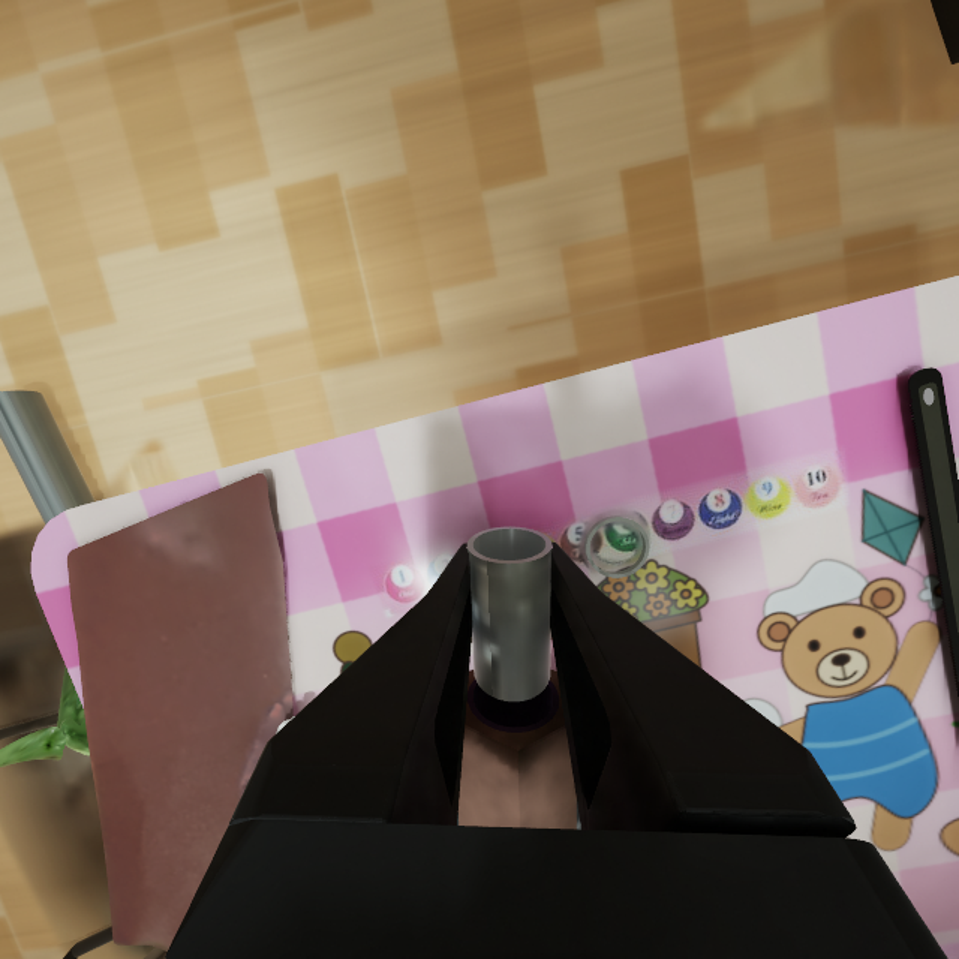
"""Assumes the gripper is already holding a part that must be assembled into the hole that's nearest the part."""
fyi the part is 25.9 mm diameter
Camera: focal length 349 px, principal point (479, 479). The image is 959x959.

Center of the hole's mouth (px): (512, 694)
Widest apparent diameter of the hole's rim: 80 px
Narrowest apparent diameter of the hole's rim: 58 px
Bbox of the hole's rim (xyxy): [473, 668, 553, 727]
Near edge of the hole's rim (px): (513, 727)
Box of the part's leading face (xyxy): [474, 642, 550, 701]
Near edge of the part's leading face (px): (512, 701)
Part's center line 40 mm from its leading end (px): (509, 563)
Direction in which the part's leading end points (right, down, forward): [0.04, 0.97, 0.26]
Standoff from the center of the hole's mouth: 7 mm
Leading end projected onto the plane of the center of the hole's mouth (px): (512, 687)
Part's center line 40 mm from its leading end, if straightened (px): (509, 556)
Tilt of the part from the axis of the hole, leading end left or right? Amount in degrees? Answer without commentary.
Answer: 0°
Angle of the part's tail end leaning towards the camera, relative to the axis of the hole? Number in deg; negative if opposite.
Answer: 8
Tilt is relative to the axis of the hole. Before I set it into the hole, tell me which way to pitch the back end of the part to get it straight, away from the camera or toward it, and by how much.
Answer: Away from the camera by 8°
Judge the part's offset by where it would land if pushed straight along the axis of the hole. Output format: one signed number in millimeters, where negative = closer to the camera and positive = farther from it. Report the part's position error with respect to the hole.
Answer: 3
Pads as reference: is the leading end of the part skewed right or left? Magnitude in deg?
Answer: 0°
